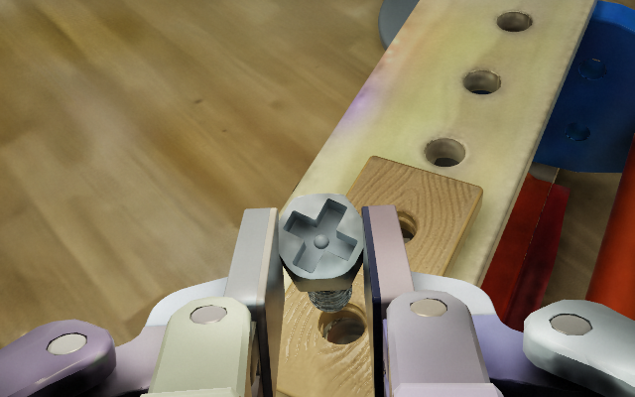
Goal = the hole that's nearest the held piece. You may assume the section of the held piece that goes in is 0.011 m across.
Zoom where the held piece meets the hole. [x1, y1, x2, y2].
[210, 110, 460, 360]
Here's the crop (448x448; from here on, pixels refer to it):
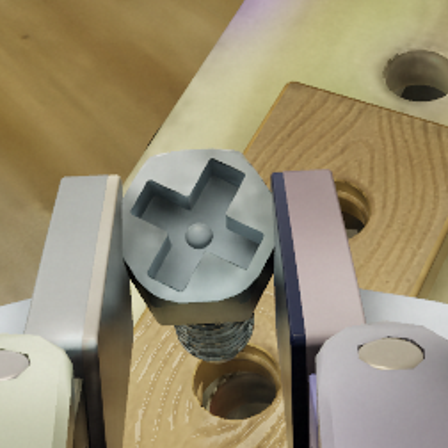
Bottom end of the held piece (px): (217, 336)
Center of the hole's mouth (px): (236, 380)
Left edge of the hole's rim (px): (193, 387)
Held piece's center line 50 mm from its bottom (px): (197, 226)
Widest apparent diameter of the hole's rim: 86 px
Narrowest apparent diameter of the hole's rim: 75 px
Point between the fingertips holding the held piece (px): (200, 257)
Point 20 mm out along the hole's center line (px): (224, 309)
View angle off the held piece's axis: 14 degrees
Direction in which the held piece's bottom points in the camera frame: [0.06, 0.38, 0.92]
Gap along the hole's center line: 13 mm
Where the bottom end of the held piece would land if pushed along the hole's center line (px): (225, 381)
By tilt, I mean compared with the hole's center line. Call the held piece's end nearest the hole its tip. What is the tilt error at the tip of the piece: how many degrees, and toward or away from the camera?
18° away from the camera
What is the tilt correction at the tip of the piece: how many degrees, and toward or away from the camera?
18° toward the camera
